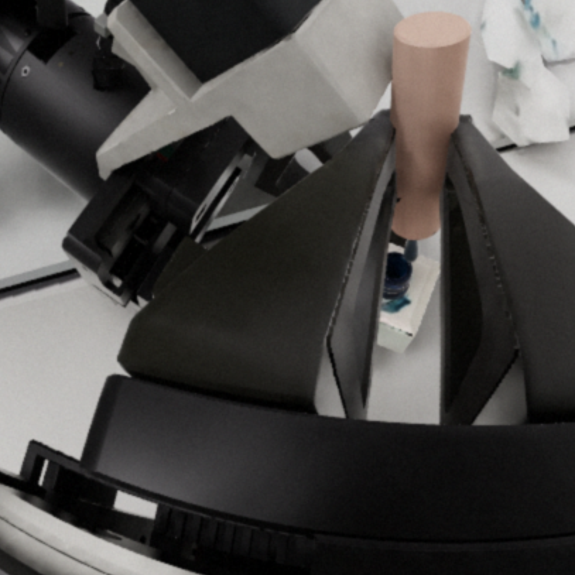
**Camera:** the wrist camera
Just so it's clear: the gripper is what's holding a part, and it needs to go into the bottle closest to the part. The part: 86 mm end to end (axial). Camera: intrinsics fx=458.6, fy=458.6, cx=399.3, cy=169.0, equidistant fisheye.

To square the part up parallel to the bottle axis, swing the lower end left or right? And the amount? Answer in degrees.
left, 8°
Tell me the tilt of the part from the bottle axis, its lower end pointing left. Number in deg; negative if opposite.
-8
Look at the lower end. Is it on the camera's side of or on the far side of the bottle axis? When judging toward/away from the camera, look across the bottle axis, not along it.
far side
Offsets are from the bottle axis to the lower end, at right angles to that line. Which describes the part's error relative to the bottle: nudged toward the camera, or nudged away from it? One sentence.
It's nudged away from the camera.
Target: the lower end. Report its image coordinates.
(410, 257)
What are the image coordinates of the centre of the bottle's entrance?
(395, 266)
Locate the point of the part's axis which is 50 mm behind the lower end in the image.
(420, 156)
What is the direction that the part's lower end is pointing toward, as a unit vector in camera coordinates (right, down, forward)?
[-0.03, 0.62, 0.79]
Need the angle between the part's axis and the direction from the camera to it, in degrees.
27°
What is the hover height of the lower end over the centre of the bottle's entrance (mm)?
1.6 mm
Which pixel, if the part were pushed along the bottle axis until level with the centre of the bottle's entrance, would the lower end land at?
(409, 260)
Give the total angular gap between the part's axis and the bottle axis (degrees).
8°
